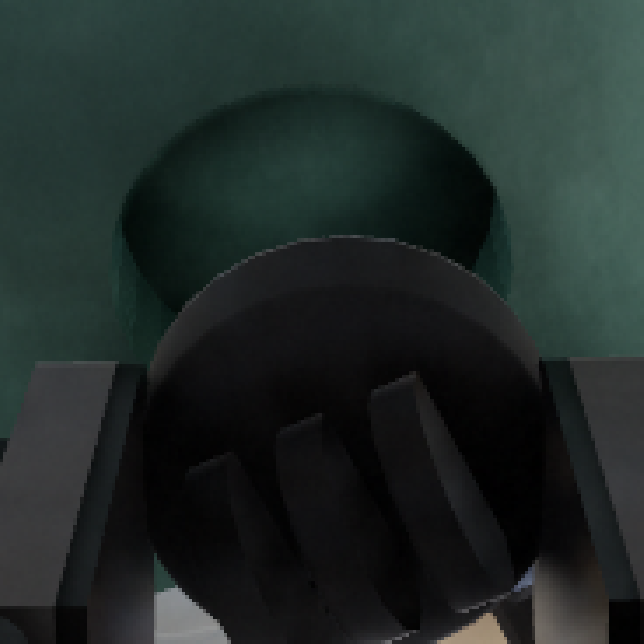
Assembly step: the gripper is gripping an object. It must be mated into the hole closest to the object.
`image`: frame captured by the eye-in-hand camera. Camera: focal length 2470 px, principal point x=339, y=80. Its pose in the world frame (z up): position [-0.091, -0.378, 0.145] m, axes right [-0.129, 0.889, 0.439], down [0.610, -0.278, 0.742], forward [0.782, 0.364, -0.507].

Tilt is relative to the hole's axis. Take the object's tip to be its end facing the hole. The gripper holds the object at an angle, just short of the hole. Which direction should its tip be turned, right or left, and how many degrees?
Left, 1.7 degrees
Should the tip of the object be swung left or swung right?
It should be swung left.
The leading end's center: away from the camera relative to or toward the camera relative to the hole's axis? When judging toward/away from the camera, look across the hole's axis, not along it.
away
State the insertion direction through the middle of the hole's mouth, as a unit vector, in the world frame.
[0.49, 0.41, -0.77]
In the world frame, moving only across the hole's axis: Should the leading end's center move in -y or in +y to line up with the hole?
-y
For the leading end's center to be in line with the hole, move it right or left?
left
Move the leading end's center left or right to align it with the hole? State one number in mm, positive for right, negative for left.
-2
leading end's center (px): x=346, y=415
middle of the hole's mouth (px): x=312, y=271
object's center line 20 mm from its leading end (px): x=350, y=589
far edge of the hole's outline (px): x=325, y=445
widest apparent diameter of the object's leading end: 408 px
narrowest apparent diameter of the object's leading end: 354 px
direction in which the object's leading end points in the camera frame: [-0.01, -0.38, 0.92]
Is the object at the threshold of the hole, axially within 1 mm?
no
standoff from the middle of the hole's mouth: 11 mm
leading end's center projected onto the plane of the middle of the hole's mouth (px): x=340, y=337
